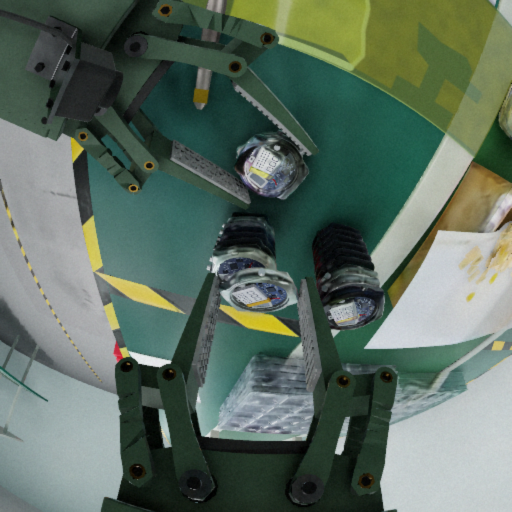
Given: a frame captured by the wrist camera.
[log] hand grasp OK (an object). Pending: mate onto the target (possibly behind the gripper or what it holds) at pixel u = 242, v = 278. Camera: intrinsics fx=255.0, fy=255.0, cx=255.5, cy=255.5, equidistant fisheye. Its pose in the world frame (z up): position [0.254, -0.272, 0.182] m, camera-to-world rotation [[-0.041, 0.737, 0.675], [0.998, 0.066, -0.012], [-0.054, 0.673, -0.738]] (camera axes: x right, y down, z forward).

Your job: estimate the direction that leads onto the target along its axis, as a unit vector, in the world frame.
[0.00, 0.00, -1.00]

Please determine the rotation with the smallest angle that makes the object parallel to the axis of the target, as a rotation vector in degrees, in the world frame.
[1, -9, 0]

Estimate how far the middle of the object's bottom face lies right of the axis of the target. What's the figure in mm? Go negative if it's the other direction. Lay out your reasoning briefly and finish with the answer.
Leading end at (260, 285), target at (242, 278)
Gap along the axis ≈ 5.5 mm
Pushed straight on, it lands at (260, 279)
Its miss has a component of 17.9 px right
Scale that way ≈ 1.5 px/mm
Offset = 17.9 / 1.5 = 11.9 mm
Final answer: 11.9

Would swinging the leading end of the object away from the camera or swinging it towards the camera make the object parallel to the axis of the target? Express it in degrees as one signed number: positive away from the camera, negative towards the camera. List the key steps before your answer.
Leading end at (260, 285)
10 mm back along its center line: (259, 299)
If it were straight, that would be at (259, 297)
The difference has a component of 1.5 px away from the camera
At about 0.98 px/mm, that's 1.5 / 0.98 = 1.5 mm
Its back end leans asin(1.5 / 10) = 9° that way, so its leading end points towards the camera
Final answer: 9

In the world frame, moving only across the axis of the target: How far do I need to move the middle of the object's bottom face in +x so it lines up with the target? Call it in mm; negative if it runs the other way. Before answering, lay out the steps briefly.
Move right ≈ -11.9 mm, along [0.03, 1.00, 0.00]
Move away from the camera ≈ 0.5 mm, along [1.00, -0.03, 0.00]
x: -11.9 × 0.03 + 0.5 × 1.0 = 0.1 mm
Final answer: 0.1

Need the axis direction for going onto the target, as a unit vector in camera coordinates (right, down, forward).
[0.05, -0.67, 0.74]

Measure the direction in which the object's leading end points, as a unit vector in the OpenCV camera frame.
[0.04, -0.78, 0.62]

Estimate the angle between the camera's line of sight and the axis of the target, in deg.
48 degrees
